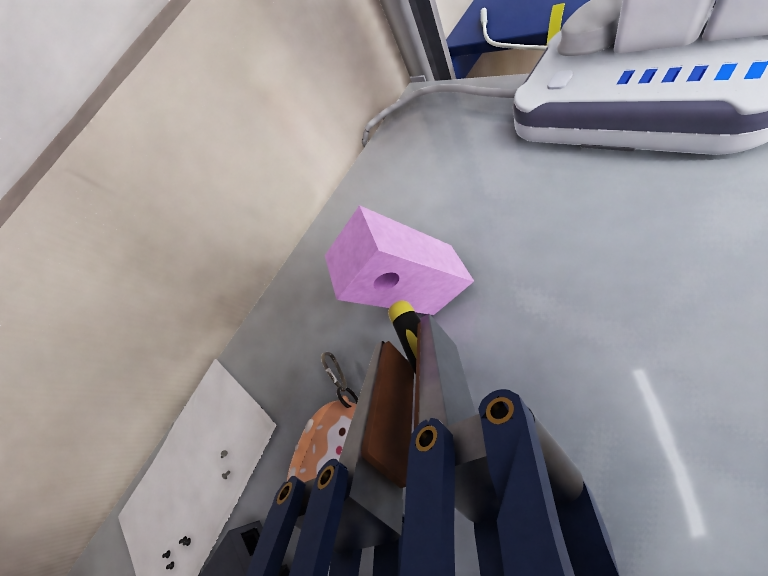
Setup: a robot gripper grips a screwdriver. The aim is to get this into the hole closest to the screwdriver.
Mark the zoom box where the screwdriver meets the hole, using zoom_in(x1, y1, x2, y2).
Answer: zoom_in(350, 250, 450, 350)
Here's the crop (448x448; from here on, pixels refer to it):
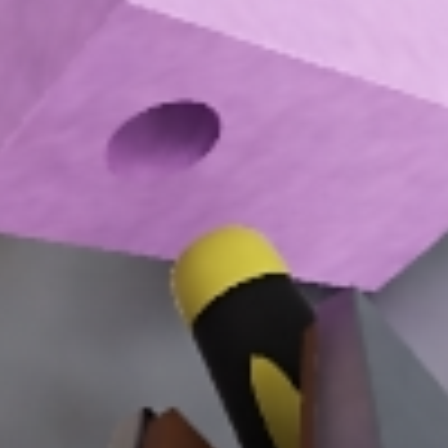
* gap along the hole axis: 14 mm

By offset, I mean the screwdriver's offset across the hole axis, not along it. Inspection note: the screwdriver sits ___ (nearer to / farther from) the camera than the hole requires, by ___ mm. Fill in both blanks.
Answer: Farther from, 4 mm

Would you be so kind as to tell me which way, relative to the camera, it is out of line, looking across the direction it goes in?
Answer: Away from the camera
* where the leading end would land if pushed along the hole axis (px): (171, 156)
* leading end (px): (208, 246)
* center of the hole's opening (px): (163, 142)
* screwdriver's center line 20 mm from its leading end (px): (286, 385)
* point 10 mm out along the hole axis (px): (189, 205)
